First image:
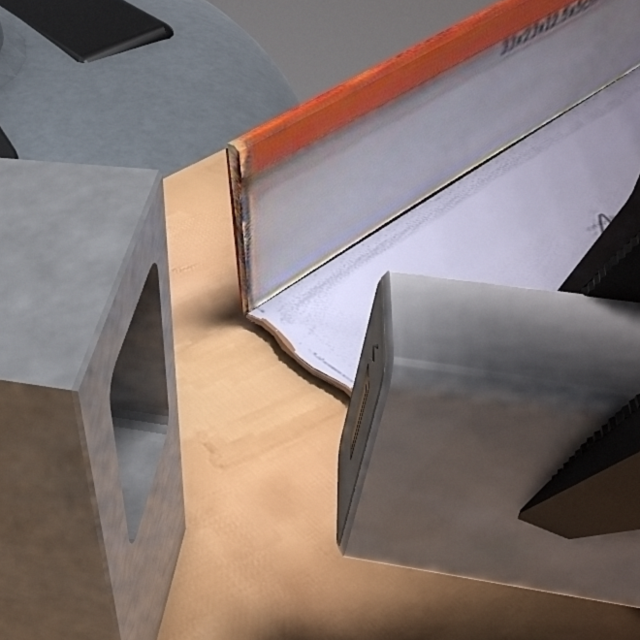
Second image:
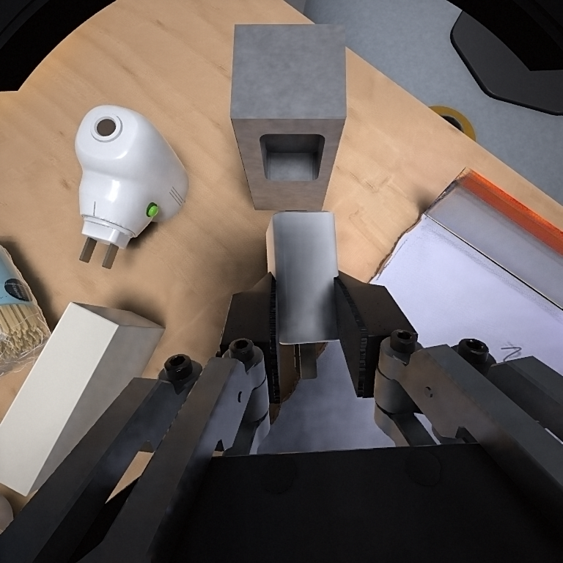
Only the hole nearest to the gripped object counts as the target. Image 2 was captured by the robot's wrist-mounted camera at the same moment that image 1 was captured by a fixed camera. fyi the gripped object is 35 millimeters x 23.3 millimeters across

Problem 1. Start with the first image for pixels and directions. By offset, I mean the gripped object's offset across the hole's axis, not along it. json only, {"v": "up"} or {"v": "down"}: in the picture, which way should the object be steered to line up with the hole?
{"v": "down"}

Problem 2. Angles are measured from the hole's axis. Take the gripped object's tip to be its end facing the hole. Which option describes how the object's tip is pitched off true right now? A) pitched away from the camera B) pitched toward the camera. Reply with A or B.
B

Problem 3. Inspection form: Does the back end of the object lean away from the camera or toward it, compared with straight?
The back end leans 7° away from the camera.

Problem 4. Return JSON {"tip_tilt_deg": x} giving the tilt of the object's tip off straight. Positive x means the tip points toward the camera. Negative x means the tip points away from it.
{"tip_tilt_deg": 7}
